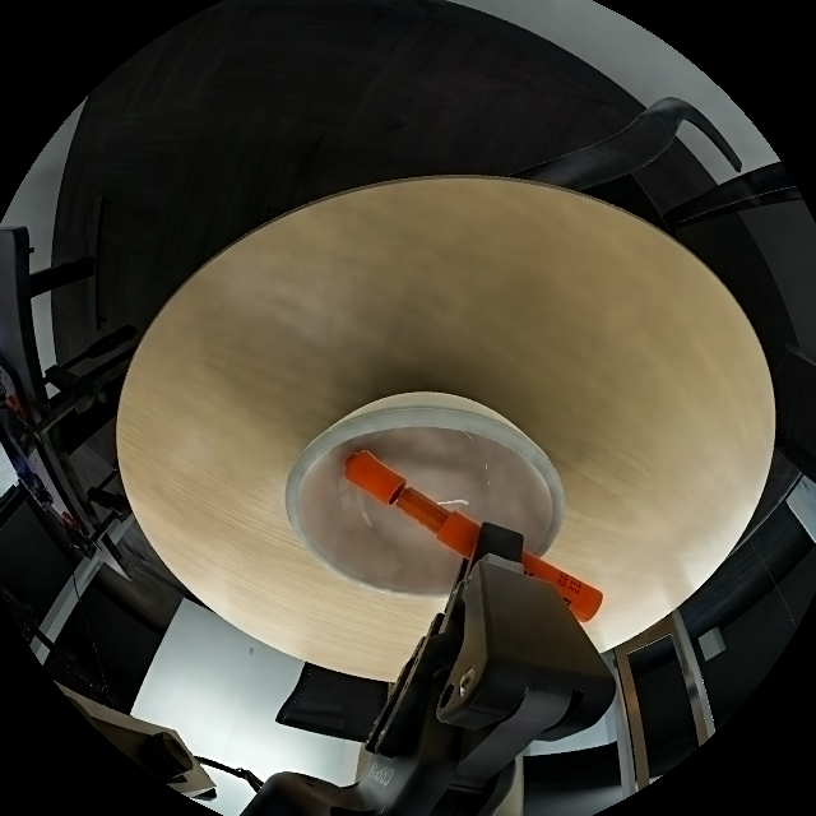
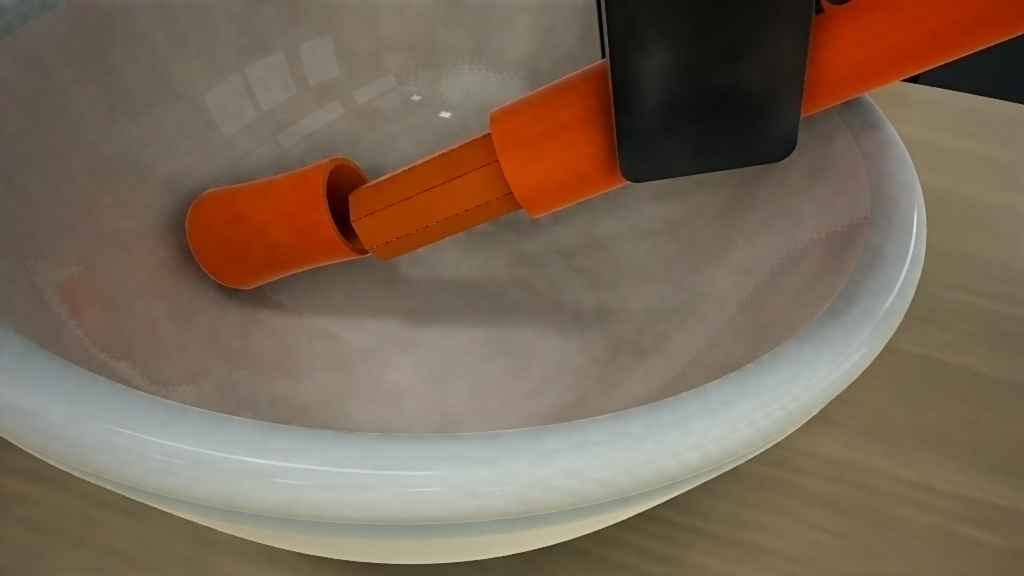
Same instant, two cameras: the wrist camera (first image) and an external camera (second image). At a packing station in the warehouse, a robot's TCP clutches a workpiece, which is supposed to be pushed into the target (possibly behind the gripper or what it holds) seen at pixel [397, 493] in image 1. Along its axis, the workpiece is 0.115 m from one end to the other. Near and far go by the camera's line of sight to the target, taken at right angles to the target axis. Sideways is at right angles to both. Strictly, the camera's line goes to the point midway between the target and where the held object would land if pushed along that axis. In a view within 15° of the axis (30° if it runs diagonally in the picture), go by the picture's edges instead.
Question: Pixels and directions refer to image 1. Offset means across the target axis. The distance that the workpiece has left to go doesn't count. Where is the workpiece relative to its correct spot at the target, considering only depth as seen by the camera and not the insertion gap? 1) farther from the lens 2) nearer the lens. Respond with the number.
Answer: 1
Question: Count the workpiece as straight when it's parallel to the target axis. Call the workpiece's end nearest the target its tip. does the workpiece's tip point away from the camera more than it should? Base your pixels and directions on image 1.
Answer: yes
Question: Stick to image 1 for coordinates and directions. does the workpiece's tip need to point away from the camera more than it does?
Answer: no
